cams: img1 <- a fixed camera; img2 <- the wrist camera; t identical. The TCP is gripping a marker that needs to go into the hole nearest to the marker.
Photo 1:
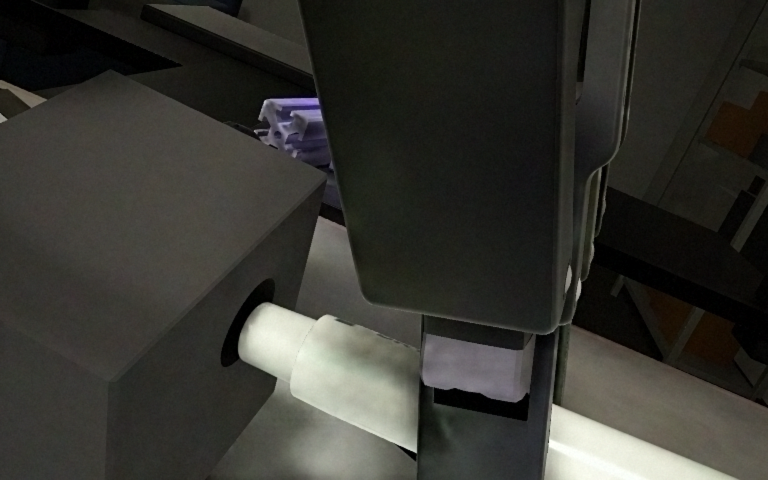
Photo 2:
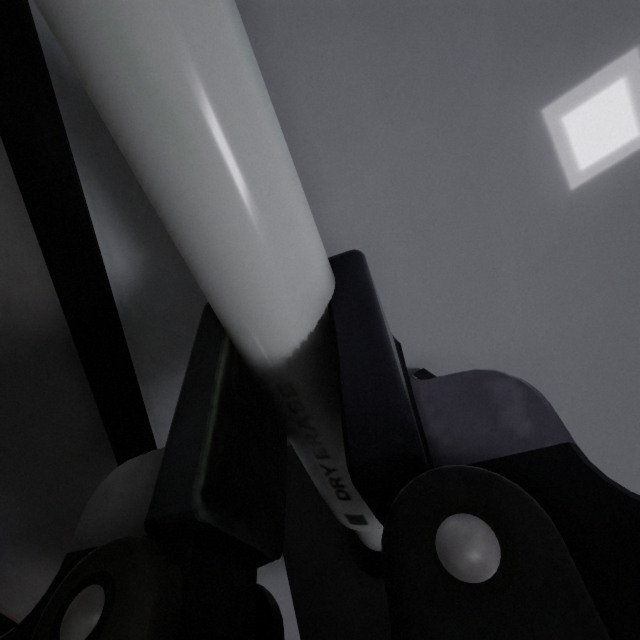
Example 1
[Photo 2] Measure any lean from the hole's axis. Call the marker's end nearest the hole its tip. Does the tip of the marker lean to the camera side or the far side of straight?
It leans to the far side, by 8°.
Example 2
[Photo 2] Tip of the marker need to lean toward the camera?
Yes
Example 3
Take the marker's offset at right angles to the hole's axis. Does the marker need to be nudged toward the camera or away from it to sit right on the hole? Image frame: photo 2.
Toward it
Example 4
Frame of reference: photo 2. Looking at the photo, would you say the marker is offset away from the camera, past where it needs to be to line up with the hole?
Yes
